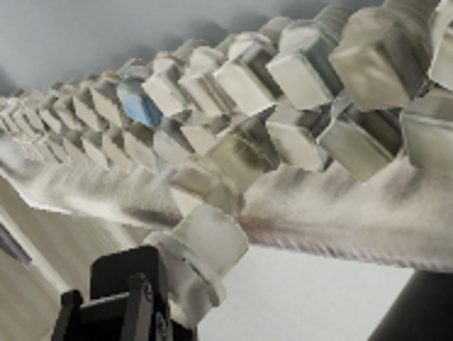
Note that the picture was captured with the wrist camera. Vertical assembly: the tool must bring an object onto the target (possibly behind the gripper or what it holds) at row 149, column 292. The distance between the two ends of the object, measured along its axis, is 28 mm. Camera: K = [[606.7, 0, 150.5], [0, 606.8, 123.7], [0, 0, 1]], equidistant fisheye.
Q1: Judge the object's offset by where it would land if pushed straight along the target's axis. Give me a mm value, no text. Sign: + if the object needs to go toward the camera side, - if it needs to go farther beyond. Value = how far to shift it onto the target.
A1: -3.9
